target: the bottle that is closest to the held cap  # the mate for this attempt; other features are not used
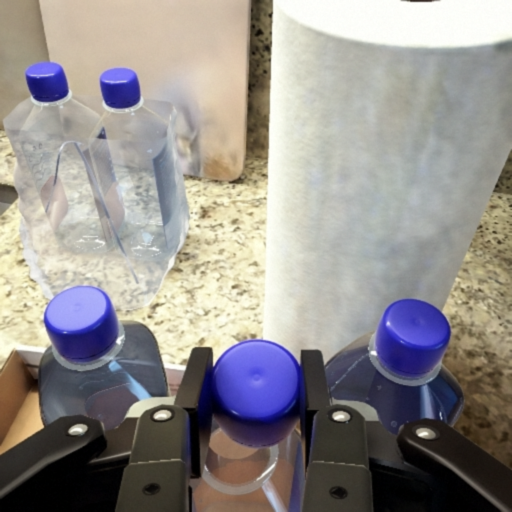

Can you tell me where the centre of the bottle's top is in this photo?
[235, 428]

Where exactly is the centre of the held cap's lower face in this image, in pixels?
[257, 406]

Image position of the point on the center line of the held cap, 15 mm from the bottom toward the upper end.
[256, 387]

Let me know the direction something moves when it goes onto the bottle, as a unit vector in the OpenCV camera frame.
[-0.01, 0.71, 0.70]

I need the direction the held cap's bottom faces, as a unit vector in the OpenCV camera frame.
[0.02, 0.64, 0.77]

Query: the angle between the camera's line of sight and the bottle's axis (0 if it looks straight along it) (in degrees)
26

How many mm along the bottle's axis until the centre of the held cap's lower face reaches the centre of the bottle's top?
20.4 mm

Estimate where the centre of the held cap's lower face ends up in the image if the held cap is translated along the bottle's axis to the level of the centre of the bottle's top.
[257, 434]

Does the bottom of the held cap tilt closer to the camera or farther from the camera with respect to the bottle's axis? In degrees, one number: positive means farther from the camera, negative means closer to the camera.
+6

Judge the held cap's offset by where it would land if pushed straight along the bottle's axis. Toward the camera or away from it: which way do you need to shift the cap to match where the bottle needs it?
Away

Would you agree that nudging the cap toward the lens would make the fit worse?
Yes

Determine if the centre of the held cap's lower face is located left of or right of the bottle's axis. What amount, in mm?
7.9 mm right

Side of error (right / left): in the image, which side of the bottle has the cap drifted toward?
Right
